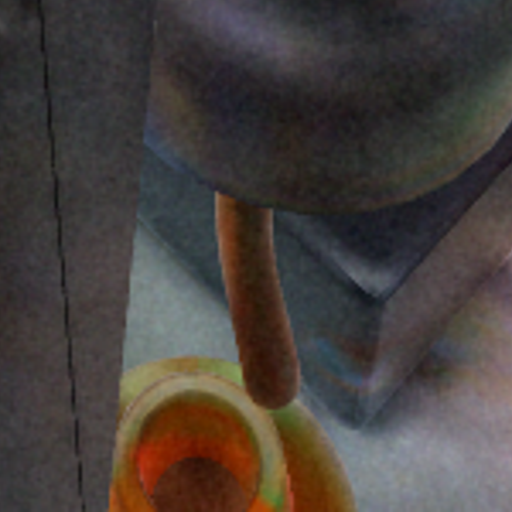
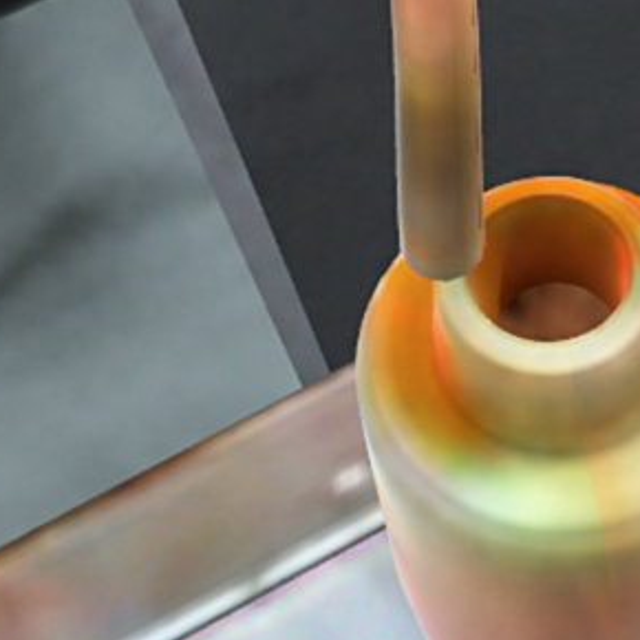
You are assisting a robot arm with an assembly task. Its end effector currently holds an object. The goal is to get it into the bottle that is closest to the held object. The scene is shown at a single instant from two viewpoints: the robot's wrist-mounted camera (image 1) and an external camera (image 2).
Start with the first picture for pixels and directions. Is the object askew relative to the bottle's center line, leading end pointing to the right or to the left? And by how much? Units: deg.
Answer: 0°
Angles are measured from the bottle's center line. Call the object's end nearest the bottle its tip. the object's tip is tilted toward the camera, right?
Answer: no
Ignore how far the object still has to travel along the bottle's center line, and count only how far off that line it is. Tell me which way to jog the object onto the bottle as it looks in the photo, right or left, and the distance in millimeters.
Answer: Left, 8.4 millimeters
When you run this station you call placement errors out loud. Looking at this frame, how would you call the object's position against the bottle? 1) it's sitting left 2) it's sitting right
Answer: 2
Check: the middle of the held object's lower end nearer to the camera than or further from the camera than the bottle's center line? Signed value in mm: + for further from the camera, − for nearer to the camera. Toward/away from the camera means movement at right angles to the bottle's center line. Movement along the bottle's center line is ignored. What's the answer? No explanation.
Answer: 3.7
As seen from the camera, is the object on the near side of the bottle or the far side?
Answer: far
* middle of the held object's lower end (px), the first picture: (271, 379)
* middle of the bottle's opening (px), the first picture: (198, 458)
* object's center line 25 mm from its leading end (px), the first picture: (274, 291)
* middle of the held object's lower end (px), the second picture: (444, 251)
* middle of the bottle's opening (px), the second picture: (547, 268)
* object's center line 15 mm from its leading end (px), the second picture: (421, 143)
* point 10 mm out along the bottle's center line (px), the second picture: (539, 213)
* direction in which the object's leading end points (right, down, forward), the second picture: [0.12, 0.64, 0.76]
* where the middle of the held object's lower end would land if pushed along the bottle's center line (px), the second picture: (461, 321)
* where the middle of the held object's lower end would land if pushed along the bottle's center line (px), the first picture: (269, 430)
